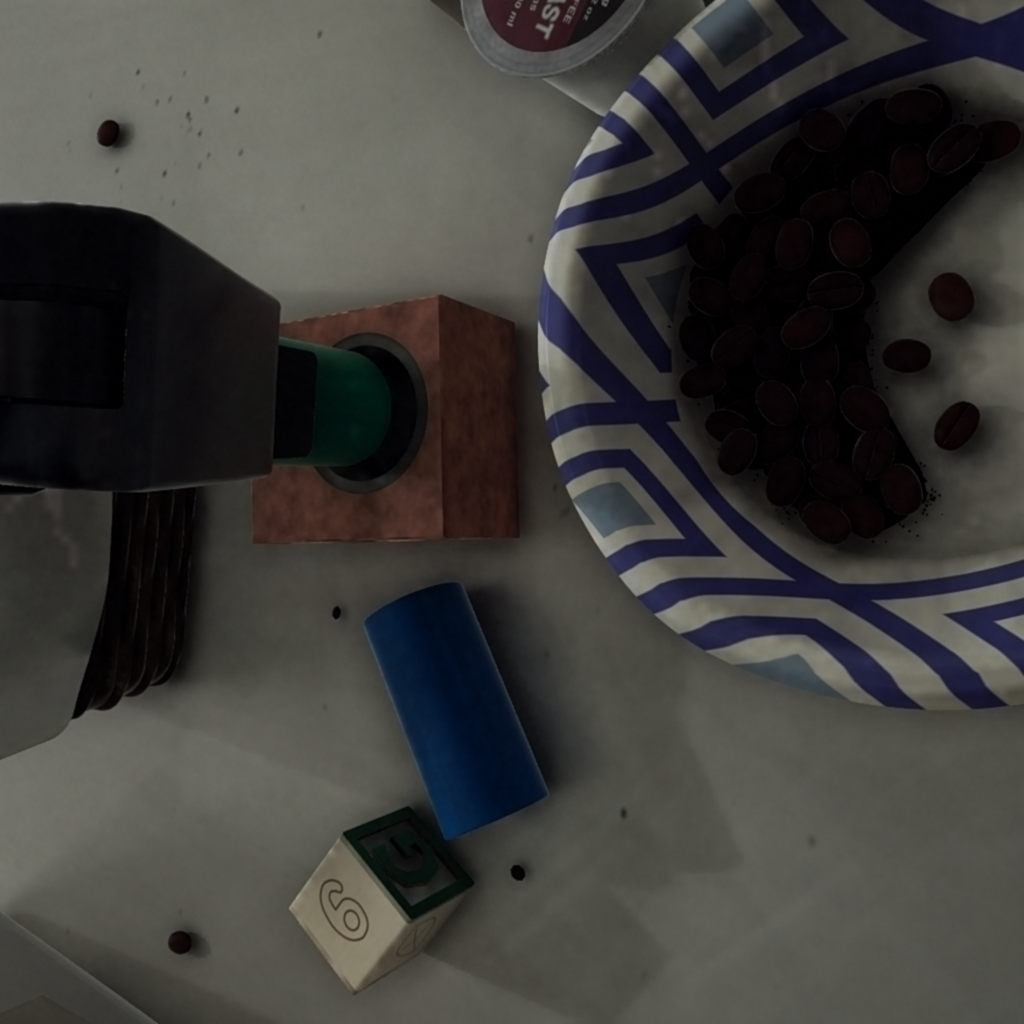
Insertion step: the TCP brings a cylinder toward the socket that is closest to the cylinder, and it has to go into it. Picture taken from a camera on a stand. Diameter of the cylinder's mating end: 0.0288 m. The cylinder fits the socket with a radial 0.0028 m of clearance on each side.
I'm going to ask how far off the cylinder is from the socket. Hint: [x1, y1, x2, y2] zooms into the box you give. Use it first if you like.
[240, 310, 490, 560]
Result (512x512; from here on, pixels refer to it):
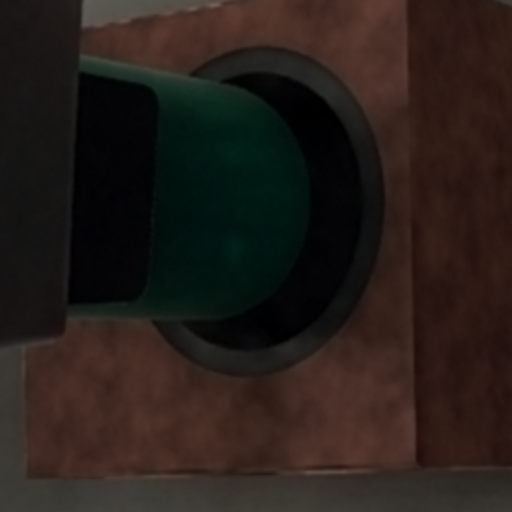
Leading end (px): (210, 202)
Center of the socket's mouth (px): (249, 211)
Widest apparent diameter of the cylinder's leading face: 236 px
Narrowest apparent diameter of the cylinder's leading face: 197 px
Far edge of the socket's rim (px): (145, 193)
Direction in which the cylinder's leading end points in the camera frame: [0.41, -0.03, 0.91]
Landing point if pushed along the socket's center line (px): (233, 206)
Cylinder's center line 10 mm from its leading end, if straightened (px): (155, 192)
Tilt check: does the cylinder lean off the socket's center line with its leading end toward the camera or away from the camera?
Away
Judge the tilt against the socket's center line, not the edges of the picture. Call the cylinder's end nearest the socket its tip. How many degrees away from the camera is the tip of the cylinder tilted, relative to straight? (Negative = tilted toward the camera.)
6.3°
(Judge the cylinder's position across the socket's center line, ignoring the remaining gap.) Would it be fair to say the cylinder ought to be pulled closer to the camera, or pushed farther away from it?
pulled
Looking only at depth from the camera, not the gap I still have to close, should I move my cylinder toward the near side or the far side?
Toward the near side.
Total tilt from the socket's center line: 6.5°
